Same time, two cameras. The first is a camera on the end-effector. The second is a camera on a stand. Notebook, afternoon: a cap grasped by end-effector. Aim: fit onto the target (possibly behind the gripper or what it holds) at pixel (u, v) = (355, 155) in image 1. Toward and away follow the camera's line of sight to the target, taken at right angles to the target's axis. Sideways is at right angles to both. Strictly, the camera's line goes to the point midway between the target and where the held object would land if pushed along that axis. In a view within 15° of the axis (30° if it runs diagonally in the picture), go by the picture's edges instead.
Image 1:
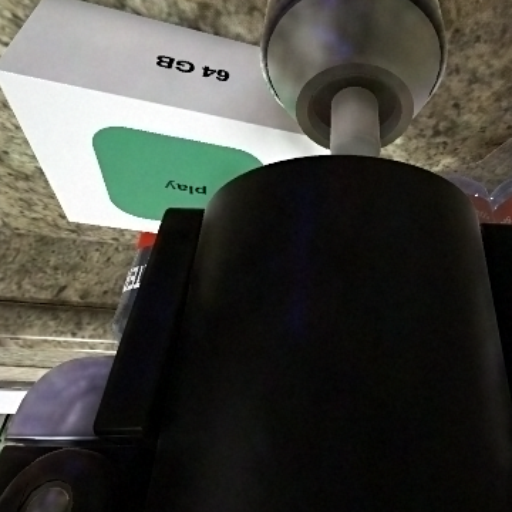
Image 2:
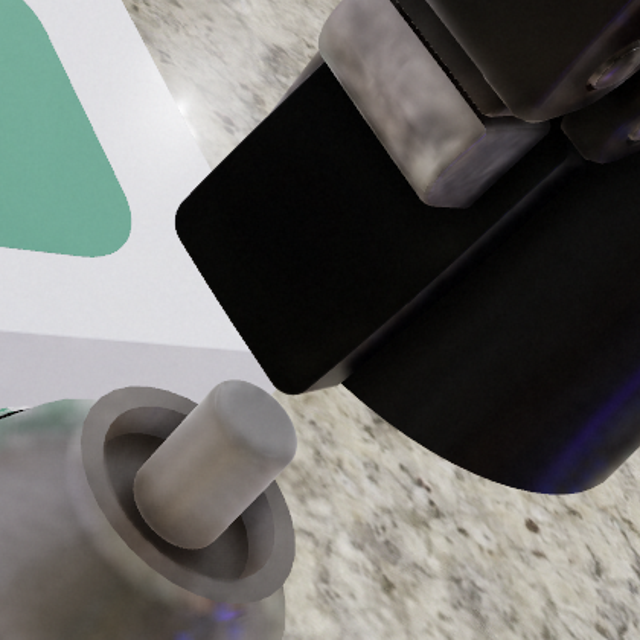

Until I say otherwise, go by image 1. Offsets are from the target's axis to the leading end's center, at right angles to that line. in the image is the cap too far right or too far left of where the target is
too far left
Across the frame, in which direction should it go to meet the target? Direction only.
right
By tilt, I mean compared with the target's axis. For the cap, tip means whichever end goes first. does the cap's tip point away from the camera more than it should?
no
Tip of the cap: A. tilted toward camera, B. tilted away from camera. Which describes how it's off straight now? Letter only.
A
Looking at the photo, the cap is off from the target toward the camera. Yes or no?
Yes
